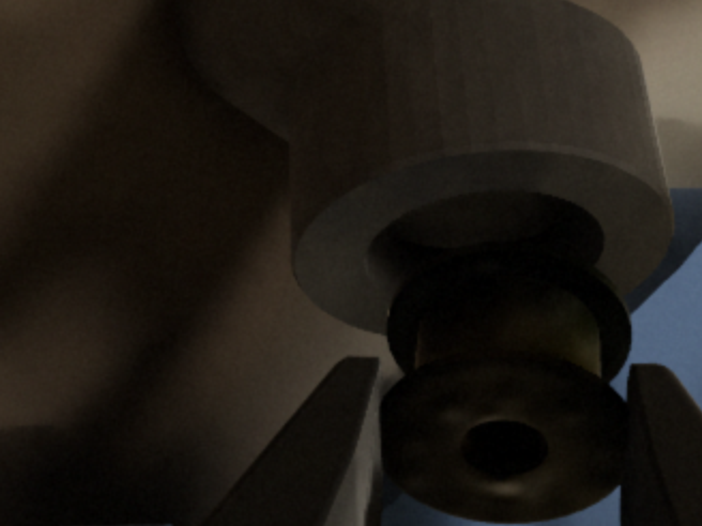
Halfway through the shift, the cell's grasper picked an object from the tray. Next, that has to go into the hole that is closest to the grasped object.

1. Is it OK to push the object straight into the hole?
Not yet. Tilt the object's back end 7° right and 15° farther from the camera, pivoting on its leading end. Move the object 1 mm left and 8 mm farther from the camera. Then guide it straight in.
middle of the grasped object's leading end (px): (509, 327)
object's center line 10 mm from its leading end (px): (505, 429)
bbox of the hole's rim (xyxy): [364, 191, 603, 311]
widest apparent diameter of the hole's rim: 241 px
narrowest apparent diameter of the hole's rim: 118 px
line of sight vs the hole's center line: 61°
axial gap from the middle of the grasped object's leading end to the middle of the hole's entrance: 11 mm
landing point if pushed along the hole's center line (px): (495, 211)
